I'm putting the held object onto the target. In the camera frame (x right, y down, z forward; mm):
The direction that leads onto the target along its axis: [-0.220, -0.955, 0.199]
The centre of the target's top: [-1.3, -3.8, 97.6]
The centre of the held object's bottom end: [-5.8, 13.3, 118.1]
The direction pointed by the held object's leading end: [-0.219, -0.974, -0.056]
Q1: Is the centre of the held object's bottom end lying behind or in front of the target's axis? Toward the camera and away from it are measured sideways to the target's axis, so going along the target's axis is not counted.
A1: Behind

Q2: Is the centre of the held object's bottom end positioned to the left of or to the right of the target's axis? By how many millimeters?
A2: Left, 7.3 mm

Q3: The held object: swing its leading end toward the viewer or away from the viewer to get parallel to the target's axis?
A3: Away
